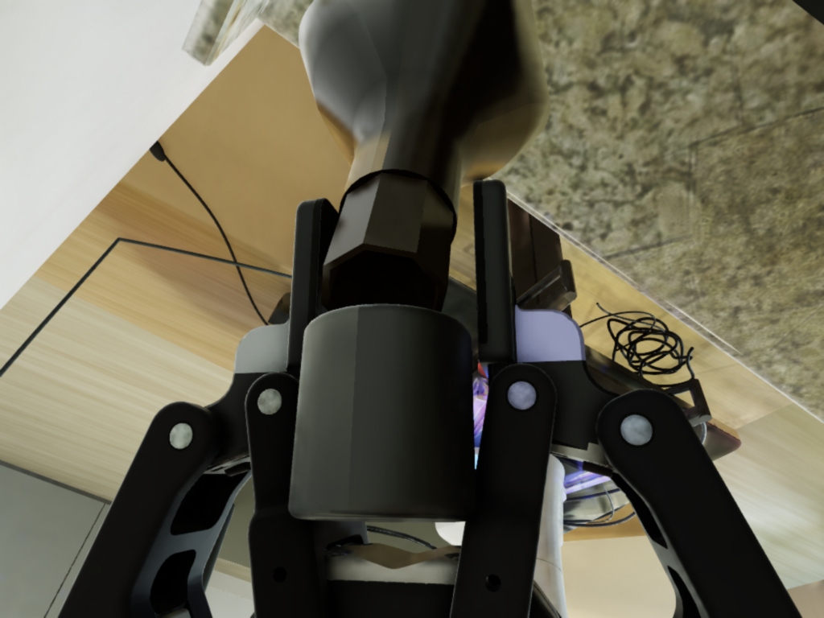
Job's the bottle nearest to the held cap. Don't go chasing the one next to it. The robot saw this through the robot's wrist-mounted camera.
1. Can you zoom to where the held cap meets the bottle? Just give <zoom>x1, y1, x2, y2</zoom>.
<zoom>190, 138, 670, 618</zoom>
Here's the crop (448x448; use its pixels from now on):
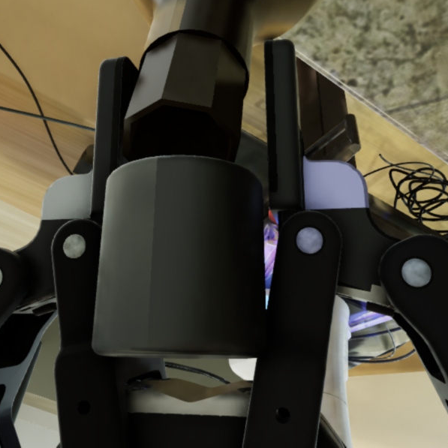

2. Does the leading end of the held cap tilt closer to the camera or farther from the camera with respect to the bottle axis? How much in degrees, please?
24° closer

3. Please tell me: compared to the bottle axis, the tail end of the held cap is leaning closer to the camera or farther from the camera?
farther

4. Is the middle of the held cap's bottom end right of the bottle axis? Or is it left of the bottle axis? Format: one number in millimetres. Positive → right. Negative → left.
2.5

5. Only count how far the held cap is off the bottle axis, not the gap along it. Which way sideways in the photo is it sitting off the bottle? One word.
right
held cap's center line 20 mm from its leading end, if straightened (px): (170, 263)
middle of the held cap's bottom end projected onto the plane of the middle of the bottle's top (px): (189, 156)

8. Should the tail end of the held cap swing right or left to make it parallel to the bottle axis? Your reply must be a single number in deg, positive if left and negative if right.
8

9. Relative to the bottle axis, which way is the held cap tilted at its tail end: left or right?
right
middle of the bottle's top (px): (179, 147)
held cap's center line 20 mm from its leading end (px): (181, 282)

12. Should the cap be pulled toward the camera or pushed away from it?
pulled
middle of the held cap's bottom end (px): (184, 181)
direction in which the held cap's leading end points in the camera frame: [0.01, -0.93, 0.37]
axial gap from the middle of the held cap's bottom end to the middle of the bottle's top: 7.6 mm
